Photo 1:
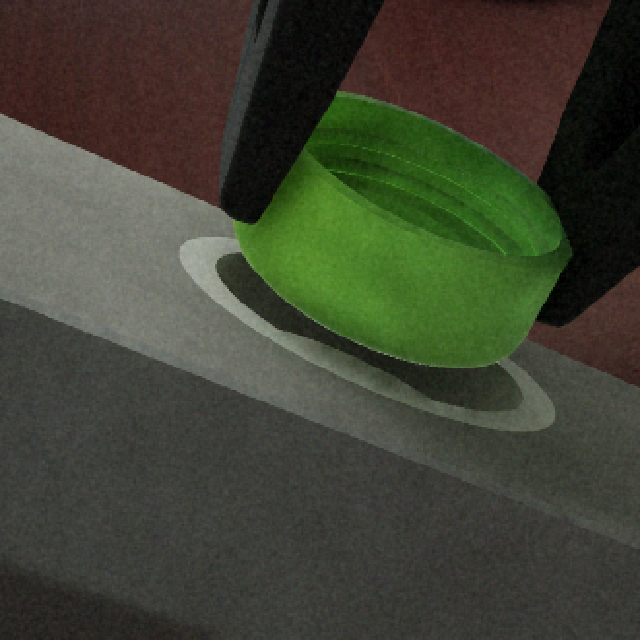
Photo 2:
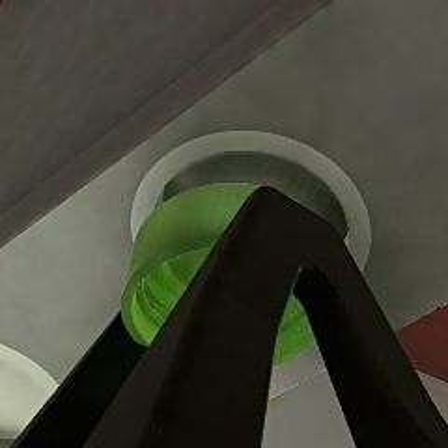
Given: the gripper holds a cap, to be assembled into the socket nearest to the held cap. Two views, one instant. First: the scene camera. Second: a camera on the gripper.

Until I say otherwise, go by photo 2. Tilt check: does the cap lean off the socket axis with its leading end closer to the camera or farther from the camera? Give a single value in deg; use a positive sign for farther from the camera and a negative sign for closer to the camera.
-8

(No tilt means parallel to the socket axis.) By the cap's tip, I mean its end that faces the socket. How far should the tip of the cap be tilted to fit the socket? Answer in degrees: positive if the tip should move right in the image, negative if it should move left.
+10°
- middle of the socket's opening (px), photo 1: (373, 328)
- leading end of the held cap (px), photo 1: (376, 281)
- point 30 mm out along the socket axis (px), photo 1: (509, 51)
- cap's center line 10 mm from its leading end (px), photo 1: (420, 195)
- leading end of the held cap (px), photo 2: (231, 248)
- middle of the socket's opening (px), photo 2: (249, 235)
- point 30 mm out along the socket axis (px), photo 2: (212, 367)
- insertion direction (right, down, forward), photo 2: [0.12, -0.51, 0.85]
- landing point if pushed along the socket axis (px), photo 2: (235, 233)
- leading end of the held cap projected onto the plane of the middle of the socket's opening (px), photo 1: (358, 318)

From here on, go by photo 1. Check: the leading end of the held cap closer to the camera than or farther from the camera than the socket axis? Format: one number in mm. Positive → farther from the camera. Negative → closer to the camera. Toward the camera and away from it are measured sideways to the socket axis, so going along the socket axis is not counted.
1.3

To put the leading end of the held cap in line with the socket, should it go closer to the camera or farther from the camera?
closer
